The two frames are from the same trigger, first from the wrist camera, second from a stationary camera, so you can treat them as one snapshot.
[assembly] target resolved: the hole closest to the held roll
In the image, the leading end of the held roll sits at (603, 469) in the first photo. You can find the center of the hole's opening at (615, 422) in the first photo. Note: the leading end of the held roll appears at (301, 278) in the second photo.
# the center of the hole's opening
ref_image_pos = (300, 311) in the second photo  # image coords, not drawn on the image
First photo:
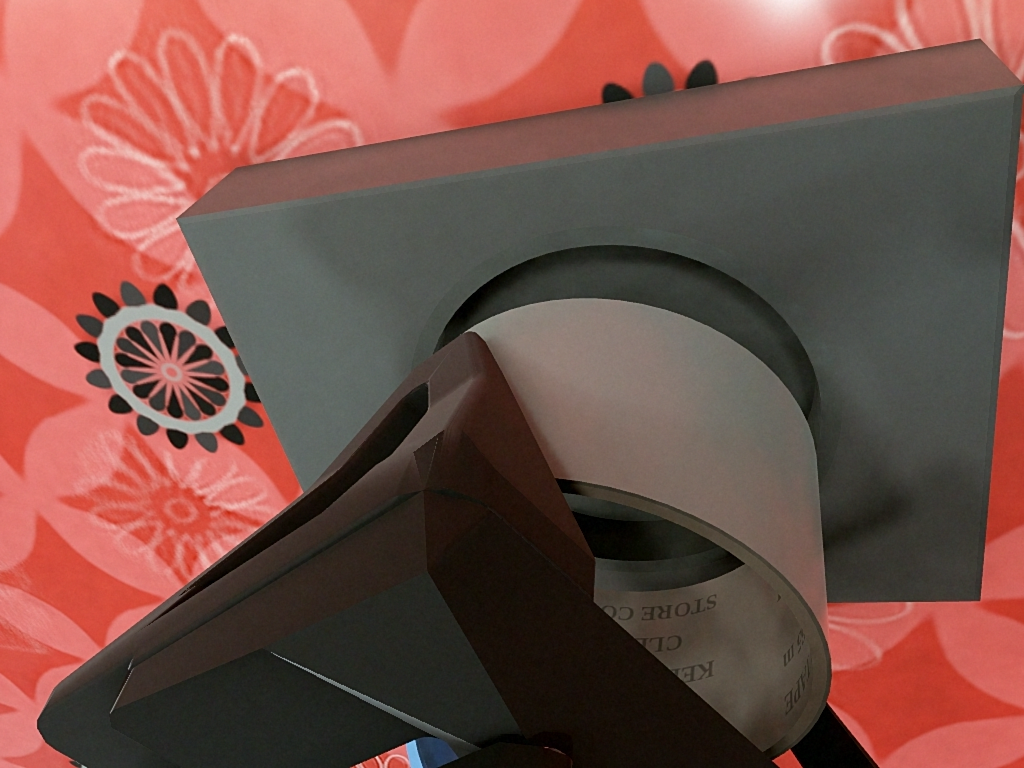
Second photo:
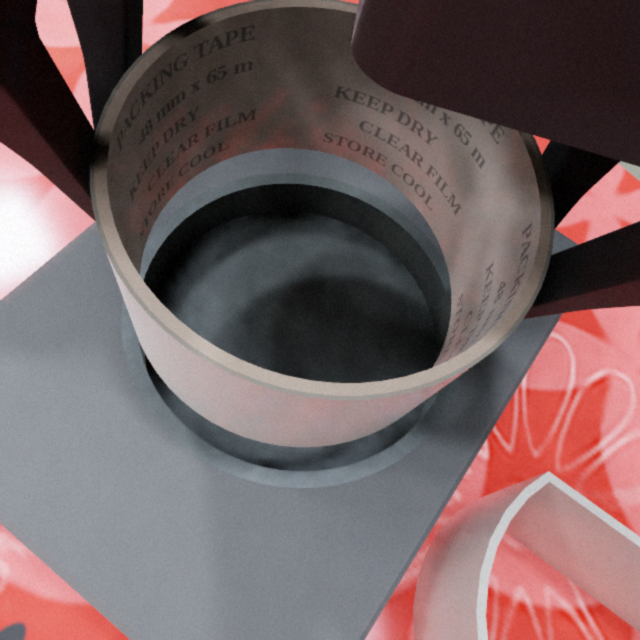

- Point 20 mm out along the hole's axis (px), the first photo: (606, 481)
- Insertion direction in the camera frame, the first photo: [0.19, -0.57, 0.80]
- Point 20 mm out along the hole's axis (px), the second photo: (309, 276)
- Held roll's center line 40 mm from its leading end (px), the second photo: (330, 187)
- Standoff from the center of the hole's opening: 18 mm
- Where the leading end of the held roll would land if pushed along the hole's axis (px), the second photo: (294, 309)
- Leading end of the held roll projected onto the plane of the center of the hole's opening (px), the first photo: (611, 416)

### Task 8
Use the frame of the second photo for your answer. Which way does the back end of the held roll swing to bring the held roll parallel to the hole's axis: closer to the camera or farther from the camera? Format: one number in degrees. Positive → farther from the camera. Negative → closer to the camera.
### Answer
3.6

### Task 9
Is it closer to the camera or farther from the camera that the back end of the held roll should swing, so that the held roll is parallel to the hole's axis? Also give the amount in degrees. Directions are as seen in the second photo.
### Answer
Farther, 3.6 degrees

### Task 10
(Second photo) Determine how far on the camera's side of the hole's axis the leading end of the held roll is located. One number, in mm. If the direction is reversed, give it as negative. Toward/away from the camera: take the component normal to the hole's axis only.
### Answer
0

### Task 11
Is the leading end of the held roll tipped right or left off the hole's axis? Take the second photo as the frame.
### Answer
Left

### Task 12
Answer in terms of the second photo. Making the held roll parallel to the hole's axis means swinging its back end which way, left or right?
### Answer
Left

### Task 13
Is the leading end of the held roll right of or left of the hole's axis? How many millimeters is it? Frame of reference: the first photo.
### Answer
Left, 1 mm

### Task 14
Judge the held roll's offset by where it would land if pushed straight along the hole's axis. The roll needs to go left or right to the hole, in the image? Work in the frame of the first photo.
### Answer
Right
